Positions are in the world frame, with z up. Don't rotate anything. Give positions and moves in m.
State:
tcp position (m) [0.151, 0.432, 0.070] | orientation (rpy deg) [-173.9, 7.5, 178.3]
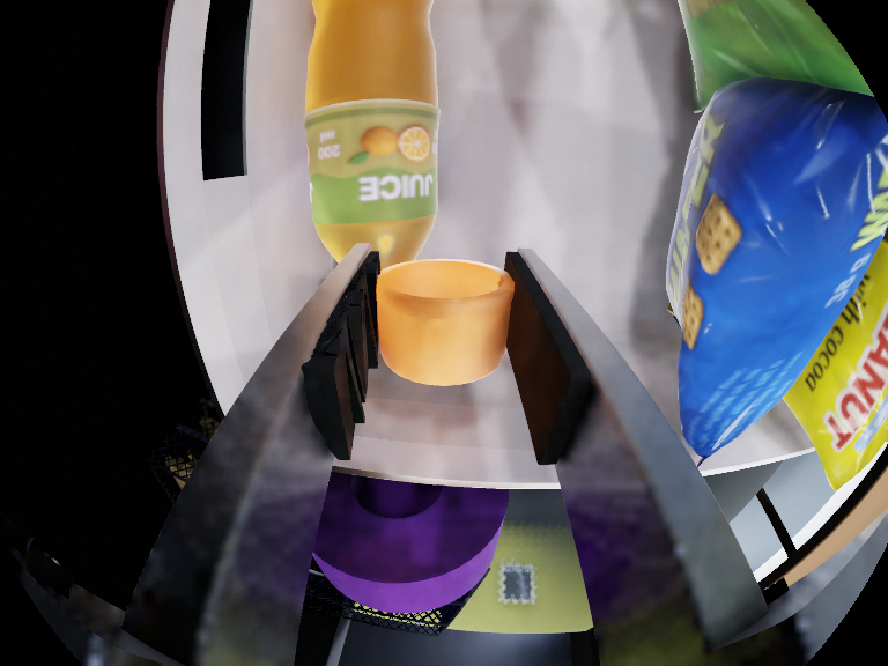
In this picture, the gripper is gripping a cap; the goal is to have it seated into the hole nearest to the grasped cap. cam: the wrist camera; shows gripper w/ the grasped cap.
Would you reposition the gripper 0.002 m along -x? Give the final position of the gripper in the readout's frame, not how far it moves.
[0.149, 0.432, 0.070]
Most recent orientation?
[-173.9, 7.5, 178.3]
